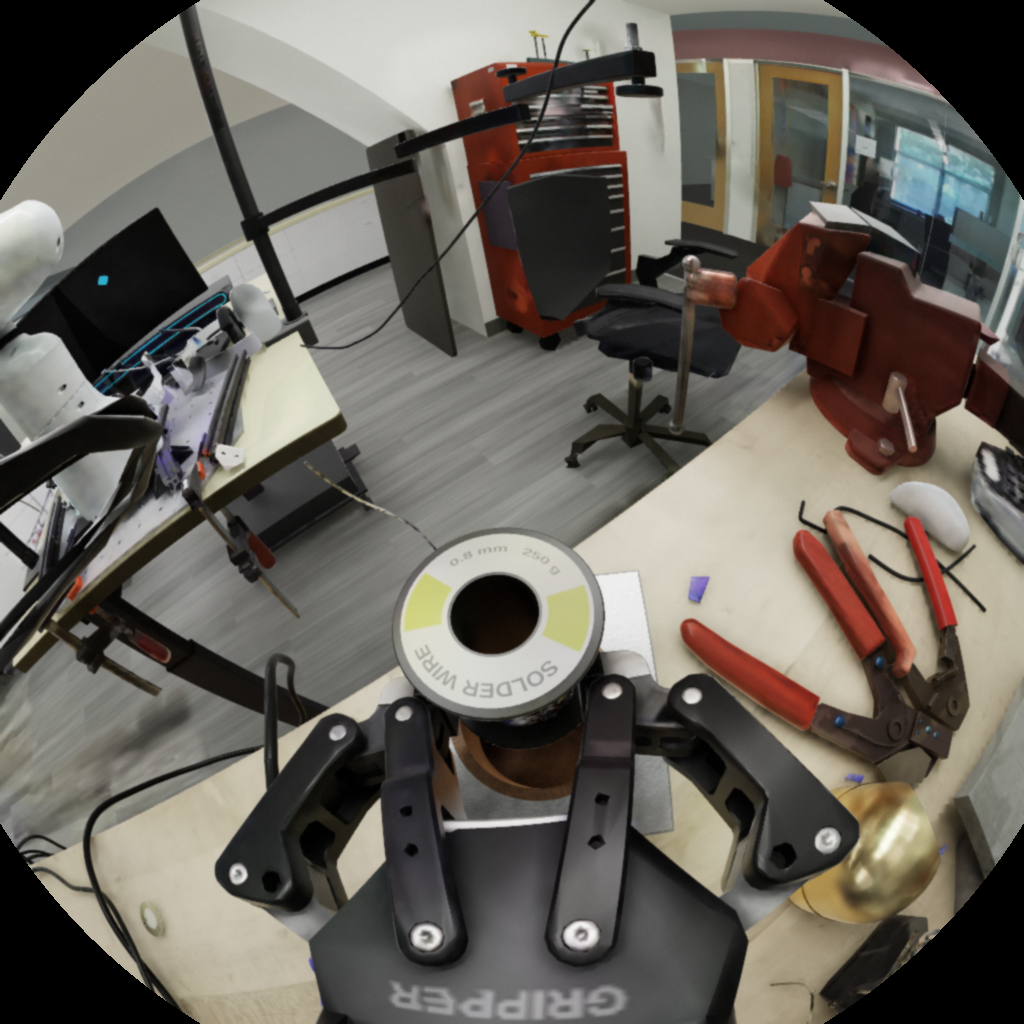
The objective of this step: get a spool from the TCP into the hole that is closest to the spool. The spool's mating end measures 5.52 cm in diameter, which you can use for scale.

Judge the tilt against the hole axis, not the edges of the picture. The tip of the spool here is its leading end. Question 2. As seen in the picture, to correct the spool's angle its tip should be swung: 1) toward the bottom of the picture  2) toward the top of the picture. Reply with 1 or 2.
2

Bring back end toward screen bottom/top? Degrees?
Toward screen bottom, 2°

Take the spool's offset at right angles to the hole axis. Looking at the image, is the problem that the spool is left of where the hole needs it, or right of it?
It's left of it.

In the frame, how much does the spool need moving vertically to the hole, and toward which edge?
12.6 mm, toward the bottom edge
